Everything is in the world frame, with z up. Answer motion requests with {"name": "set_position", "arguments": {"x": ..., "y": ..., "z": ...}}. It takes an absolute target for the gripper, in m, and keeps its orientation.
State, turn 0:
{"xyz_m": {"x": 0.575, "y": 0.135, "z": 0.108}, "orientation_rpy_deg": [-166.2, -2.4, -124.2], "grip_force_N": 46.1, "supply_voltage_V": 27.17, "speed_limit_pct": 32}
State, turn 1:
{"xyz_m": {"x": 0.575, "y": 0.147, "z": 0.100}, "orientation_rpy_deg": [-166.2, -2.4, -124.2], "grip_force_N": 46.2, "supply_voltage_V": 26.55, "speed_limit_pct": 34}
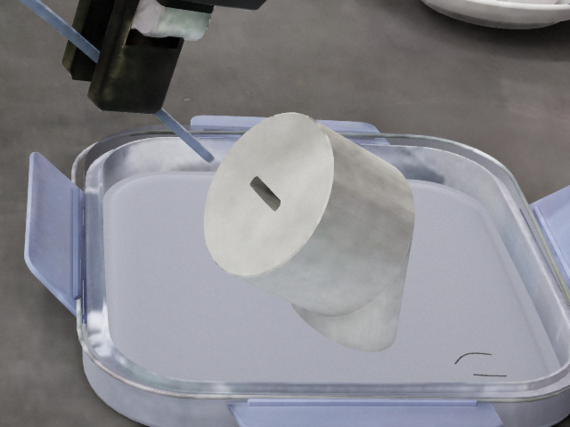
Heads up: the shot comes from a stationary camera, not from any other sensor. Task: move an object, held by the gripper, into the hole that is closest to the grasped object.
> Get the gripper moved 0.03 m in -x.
{"name": "set_position", "arguments": {"x": 0.545, "y": 0.147, "z": 0.100}}
